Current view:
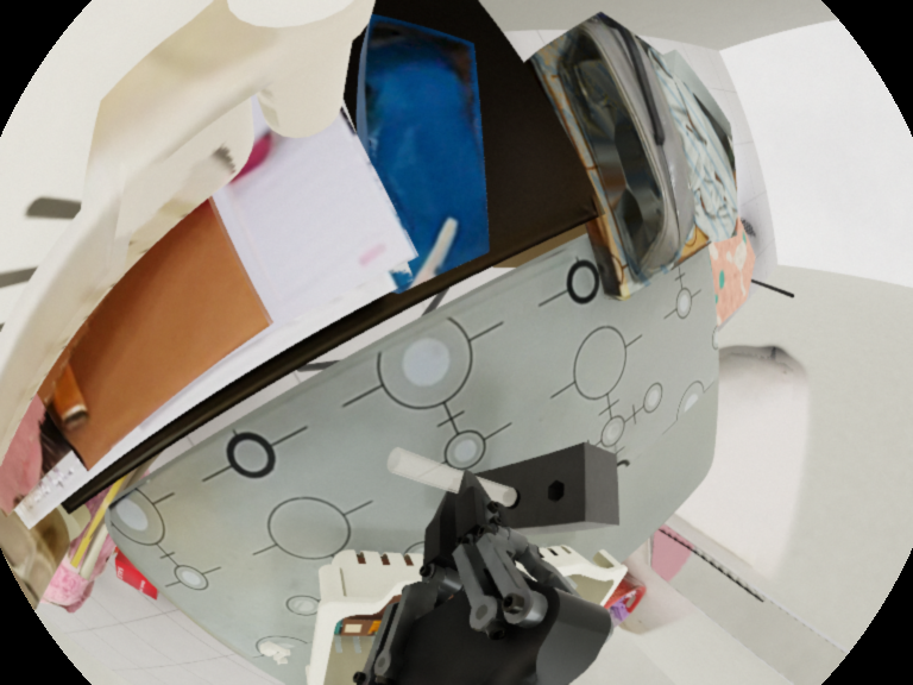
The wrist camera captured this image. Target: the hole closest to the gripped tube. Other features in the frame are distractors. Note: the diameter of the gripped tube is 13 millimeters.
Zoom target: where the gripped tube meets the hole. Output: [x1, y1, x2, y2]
[440, 450, 560, 570]
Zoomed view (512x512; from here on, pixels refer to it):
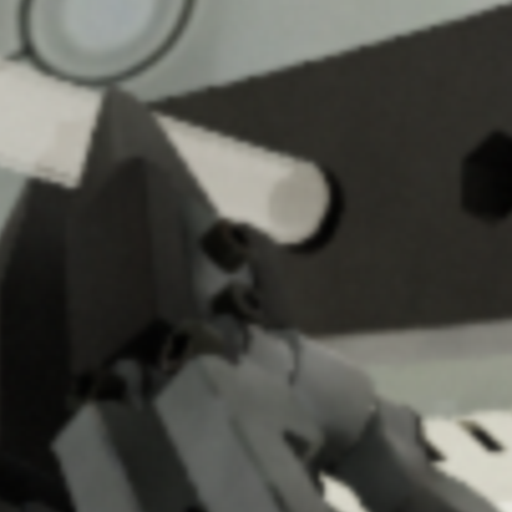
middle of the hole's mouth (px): (310, 211)
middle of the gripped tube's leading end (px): (293, 202)
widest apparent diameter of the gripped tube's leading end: 84 px
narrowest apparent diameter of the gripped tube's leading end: 65 px
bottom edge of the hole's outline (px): (299, 255)
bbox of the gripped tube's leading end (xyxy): [260, 162, 327, 243]
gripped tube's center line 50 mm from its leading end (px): (50, 128)
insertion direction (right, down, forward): [0.81, 0.42, 0.40]
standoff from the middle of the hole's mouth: 2 mm
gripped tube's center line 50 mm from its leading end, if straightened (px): (14, 132)
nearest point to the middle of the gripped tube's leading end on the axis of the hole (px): (301, 208)
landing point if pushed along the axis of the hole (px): (303, 204)
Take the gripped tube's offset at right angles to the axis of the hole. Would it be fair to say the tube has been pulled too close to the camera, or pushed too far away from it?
pushed
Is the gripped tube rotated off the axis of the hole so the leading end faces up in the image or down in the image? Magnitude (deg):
down, 2 degrees
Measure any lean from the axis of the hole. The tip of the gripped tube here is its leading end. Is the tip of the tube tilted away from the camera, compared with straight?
Yes
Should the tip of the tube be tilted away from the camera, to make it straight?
No
